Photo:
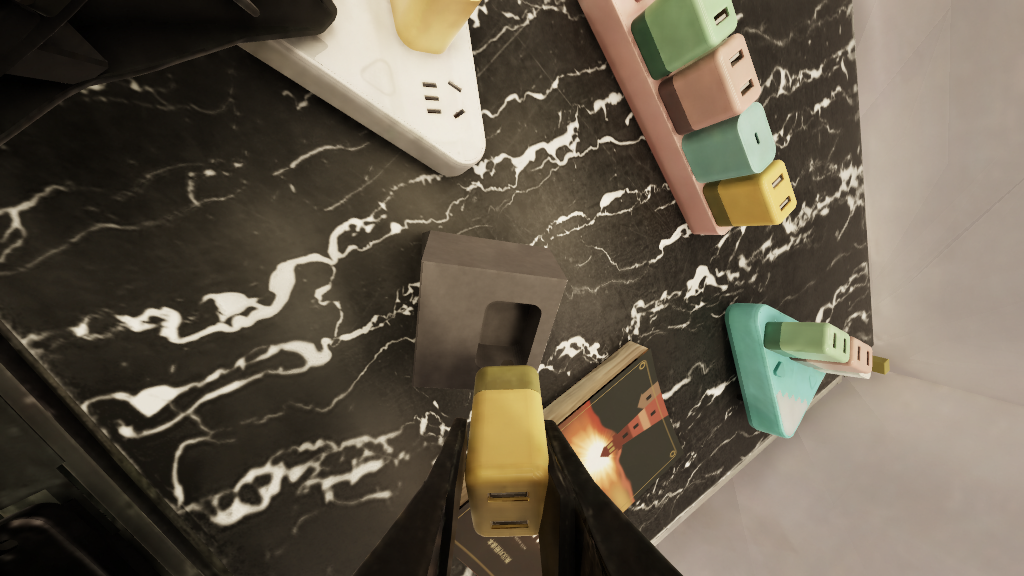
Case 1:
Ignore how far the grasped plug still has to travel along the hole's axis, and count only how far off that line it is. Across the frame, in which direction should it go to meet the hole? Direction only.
right
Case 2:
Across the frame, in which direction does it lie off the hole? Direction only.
left
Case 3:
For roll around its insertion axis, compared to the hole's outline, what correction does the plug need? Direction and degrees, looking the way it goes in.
Clockwise 13°
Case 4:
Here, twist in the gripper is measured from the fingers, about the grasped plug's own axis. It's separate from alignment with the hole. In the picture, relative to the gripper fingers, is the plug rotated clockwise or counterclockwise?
It's rotated counterclockwise.
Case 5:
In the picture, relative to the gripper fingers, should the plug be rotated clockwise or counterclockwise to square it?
It should be rotated clockwise.
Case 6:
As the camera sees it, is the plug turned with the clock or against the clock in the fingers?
against
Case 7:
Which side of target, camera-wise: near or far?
Far.
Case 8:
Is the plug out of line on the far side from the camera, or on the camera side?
On the far side from the camera, 13.1 mm.
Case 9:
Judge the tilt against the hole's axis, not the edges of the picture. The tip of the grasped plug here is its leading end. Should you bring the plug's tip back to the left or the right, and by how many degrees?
The left, 6°
